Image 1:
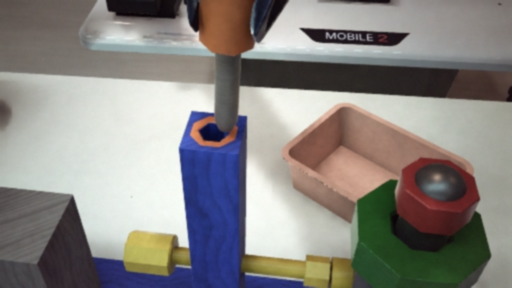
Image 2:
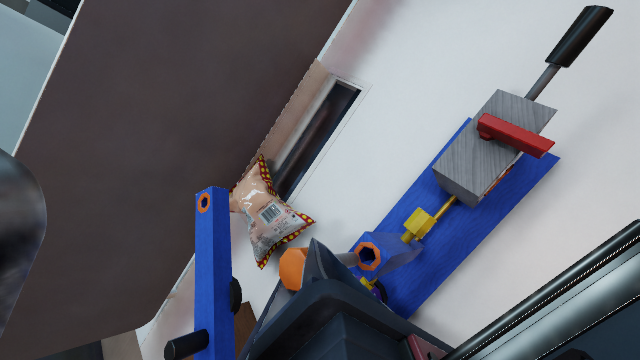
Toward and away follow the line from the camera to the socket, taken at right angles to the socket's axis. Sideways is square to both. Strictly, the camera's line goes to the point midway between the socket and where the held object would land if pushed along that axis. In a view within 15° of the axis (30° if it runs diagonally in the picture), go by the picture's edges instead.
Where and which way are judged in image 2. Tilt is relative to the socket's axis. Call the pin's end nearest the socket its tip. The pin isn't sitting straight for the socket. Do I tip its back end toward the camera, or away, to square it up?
Toward
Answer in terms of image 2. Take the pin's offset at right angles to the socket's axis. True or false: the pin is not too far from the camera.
False
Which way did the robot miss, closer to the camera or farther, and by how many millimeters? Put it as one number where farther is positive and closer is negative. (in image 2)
+7 mm
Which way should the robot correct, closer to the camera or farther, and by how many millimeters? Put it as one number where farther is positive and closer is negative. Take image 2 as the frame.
-7 mm
